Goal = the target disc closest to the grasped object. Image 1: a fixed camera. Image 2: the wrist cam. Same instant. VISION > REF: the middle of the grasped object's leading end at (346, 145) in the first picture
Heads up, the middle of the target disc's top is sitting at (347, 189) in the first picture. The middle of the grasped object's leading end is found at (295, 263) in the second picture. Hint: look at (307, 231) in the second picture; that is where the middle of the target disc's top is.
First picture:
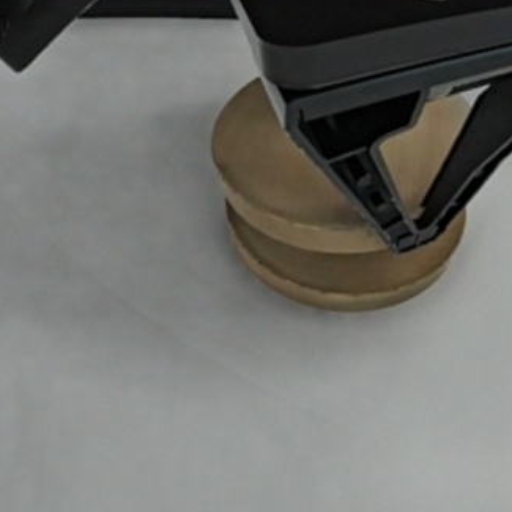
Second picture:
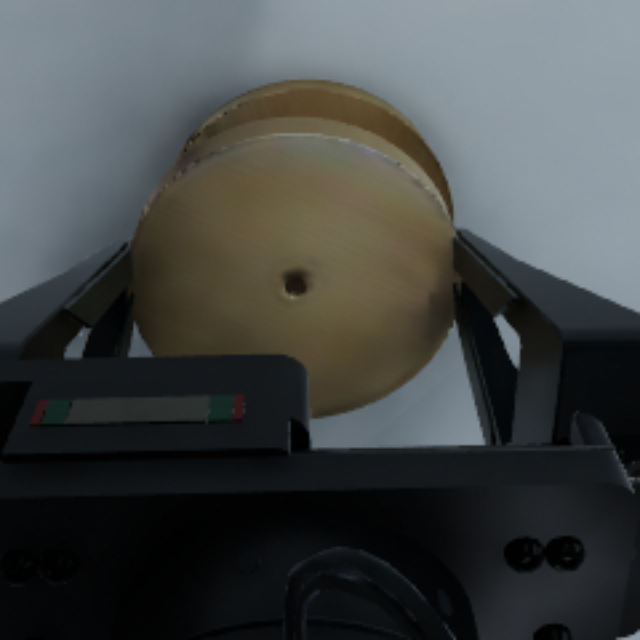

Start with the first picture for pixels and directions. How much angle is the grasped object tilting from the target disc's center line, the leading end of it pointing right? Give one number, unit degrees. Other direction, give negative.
+5
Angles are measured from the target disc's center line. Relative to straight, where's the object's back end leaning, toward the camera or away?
It's leaning toward the camera.
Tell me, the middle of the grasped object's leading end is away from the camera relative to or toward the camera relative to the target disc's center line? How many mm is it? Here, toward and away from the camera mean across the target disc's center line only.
Away, 3.2 mm
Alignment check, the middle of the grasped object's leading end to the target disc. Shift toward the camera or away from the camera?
Toward
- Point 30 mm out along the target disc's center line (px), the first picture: (354, 125)
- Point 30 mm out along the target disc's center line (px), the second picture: (310, 283)
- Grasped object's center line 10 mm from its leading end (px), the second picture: (295, 285)
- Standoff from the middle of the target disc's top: 18.2 mm
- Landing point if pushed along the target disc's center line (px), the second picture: (294, 233)
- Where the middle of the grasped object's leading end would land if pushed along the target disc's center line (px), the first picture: (342, 182)
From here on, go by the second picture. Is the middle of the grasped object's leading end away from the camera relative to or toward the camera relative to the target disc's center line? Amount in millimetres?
Away, 0.5 mm
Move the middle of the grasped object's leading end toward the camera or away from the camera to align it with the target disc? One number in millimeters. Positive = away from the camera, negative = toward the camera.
-0.5
